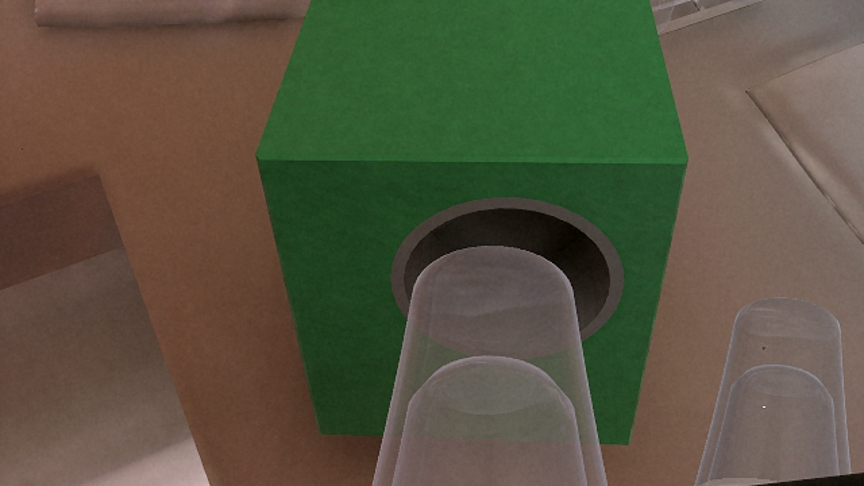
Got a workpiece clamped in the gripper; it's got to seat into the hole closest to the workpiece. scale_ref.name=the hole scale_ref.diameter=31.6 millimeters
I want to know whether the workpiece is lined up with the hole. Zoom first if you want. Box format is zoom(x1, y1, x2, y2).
zoom(320, 46, 760, 486)
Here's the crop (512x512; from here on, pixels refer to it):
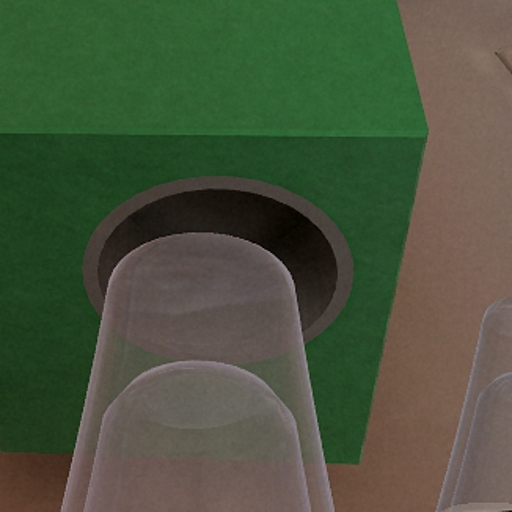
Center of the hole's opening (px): (216, 279)
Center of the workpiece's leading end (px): (200, 290)
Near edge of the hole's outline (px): (218, 188)
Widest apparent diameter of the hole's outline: 240 px
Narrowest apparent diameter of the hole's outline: 166 px
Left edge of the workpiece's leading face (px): (107, 289)
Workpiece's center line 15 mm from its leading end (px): (199, 386)
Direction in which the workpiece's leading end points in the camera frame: [0.06, -0.73, 0.68]
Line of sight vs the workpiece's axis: 51 deg
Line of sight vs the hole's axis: 46 deg
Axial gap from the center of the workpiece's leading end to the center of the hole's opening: 0.0022 m
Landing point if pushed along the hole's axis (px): (201, 278)

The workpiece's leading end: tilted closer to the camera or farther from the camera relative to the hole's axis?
Closer
